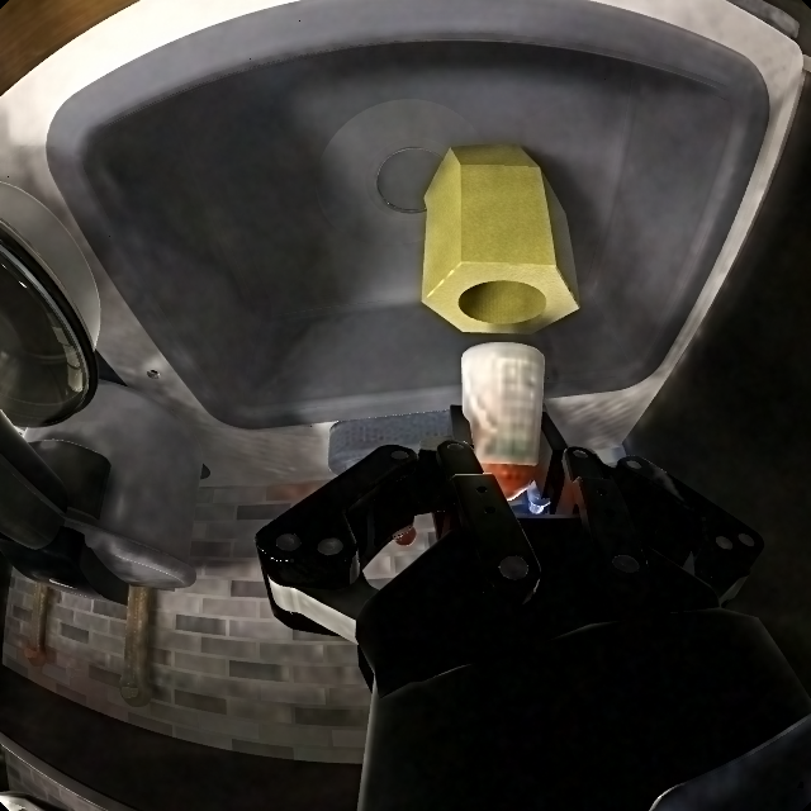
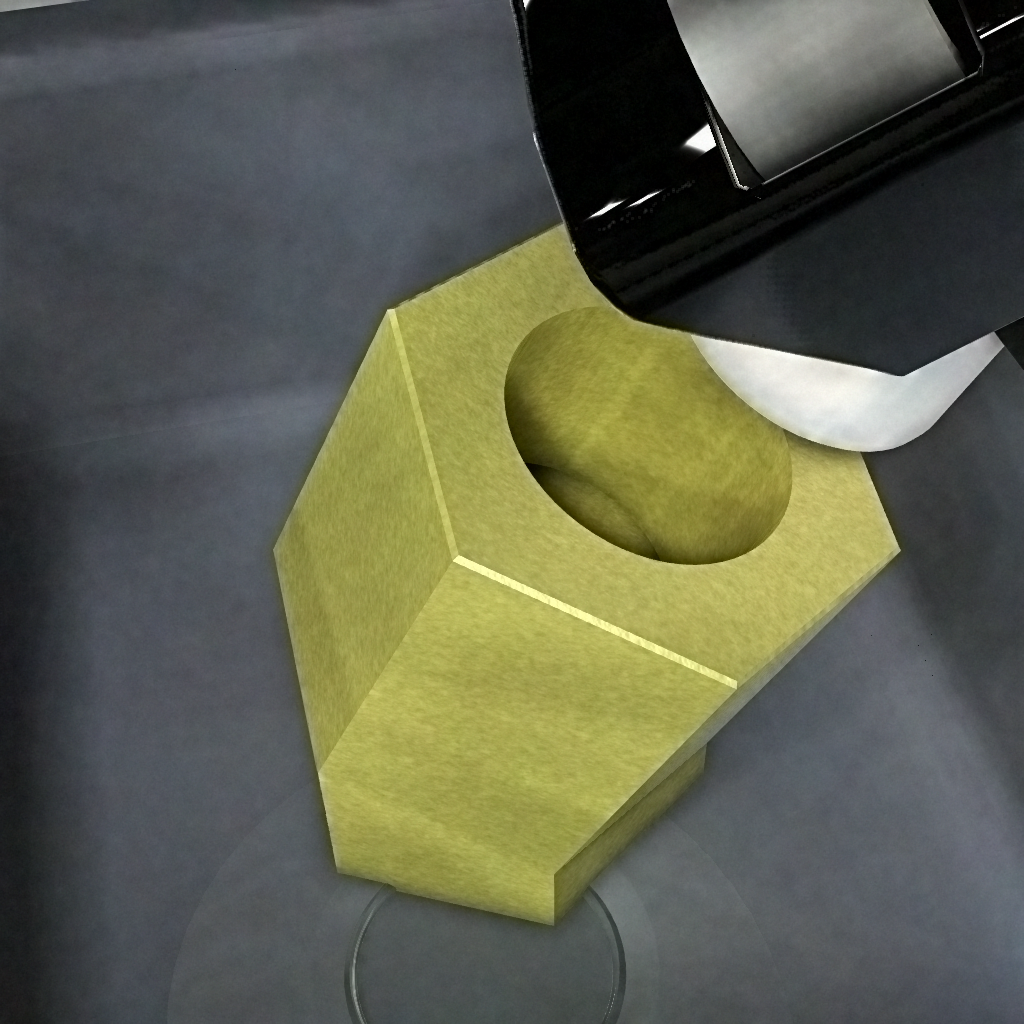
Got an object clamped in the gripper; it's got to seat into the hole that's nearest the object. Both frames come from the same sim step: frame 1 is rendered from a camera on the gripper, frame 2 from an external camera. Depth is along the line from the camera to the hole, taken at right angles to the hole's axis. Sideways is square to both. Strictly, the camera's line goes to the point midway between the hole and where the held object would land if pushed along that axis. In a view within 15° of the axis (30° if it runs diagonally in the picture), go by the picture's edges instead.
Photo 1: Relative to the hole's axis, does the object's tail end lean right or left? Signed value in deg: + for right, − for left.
-1
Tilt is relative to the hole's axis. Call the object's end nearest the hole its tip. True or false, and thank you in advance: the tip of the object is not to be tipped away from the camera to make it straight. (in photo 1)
False
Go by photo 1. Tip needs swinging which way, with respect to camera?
Away from the camera.
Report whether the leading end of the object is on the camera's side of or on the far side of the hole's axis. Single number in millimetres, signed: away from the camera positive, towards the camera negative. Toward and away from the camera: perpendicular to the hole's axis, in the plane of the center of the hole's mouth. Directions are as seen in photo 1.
11
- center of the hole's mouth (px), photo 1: (502, 304)
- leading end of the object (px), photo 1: (503, 354)
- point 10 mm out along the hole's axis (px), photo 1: (503, 325)
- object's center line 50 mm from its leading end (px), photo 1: (499, 474)
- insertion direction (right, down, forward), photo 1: [0.07, -0.97, 0.24]
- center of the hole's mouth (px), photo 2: (651, 429)
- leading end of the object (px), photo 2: (801, 331)
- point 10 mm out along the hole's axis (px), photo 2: (689, 378)
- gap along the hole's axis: 18 mm
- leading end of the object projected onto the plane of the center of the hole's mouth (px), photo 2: (728, 424)
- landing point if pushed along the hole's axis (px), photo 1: (502, 316)
